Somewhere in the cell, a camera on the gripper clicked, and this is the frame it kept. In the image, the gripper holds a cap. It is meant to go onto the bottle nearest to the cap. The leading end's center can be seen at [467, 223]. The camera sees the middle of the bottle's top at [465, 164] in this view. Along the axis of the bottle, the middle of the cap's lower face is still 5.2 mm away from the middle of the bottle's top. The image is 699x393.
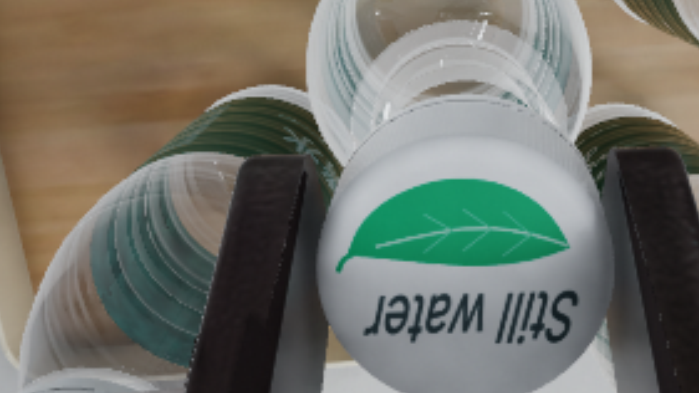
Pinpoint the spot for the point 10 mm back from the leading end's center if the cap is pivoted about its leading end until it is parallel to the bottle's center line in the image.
[471, 256]
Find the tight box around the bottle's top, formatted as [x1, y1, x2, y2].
[364, 65, 564, 257]
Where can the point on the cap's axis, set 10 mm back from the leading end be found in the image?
[465, 257]
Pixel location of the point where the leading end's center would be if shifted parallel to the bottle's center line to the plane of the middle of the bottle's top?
[464, 208]
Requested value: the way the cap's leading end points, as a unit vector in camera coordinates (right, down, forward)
[0.01, -0.29, 0.96]
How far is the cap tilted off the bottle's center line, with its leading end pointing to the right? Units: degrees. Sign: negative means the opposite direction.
3.8
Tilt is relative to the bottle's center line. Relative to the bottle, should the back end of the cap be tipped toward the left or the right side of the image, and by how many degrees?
Toward the right side, 3.8 degrees
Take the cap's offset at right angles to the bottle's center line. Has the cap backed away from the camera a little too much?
Yes
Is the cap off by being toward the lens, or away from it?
Away from the lens, 5.9 mm.
